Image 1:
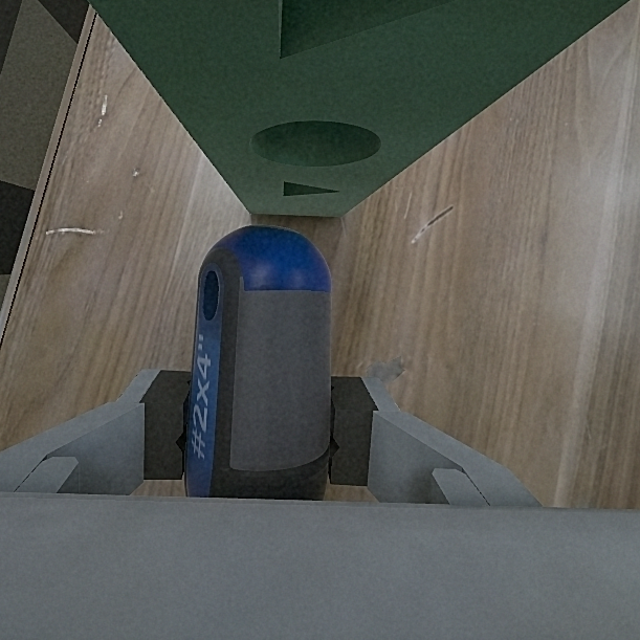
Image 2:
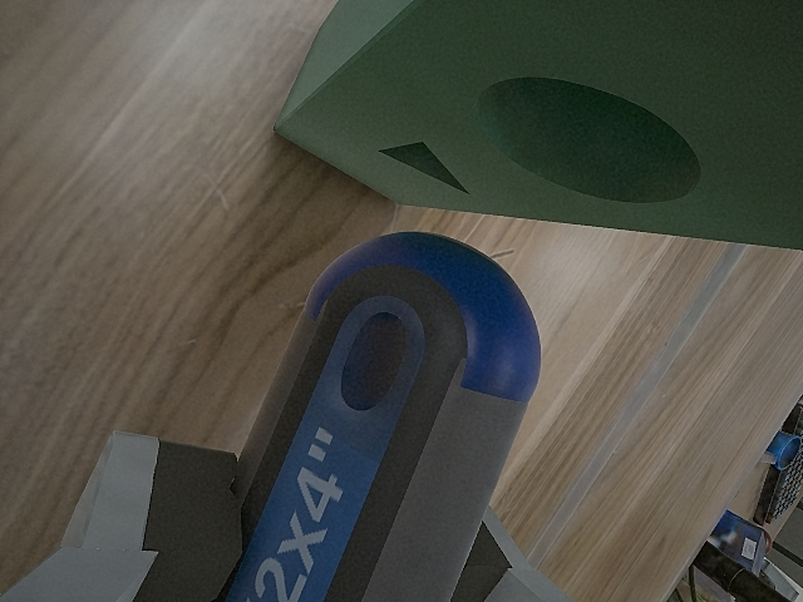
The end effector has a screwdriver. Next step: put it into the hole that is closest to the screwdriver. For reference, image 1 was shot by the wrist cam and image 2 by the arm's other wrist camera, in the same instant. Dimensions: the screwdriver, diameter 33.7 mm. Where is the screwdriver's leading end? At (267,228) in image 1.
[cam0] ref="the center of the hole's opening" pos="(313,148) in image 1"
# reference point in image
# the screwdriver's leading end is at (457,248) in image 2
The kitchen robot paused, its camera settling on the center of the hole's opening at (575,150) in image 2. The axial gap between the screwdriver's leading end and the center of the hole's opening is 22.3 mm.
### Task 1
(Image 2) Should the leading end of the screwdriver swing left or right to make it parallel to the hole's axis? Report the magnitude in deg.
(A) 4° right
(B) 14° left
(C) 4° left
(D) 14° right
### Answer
A

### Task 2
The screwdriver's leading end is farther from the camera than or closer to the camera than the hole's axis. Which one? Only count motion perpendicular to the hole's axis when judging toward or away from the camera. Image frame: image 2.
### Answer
closer

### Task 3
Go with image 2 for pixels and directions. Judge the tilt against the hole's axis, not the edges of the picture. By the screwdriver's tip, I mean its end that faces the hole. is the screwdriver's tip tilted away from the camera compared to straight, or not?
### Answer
yes

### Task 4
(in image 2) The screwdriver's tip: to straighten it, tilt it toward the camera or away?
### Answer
Toward, by 5°.
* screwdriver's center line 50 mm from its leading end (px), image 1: (258,434)
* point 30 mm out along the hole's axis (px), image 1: (309,259)
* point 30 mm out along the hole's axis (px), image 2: (488,322)
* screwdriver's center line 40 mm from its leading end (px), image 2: (349,508)
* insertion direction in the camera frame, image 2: [0.44, -0.90, -0.05]
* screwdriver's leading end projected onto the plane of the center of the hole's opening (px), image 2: (527,107)
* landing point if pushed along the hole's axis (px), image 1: (271,146)

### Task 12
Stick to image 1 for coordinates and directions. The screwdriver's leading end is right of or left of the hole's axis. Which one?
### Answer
left

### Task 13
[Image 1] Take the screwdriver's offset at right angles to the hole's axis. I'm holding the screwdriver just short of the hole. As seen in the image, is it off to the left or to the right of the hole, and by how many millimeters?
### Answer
To the left, 11 mm
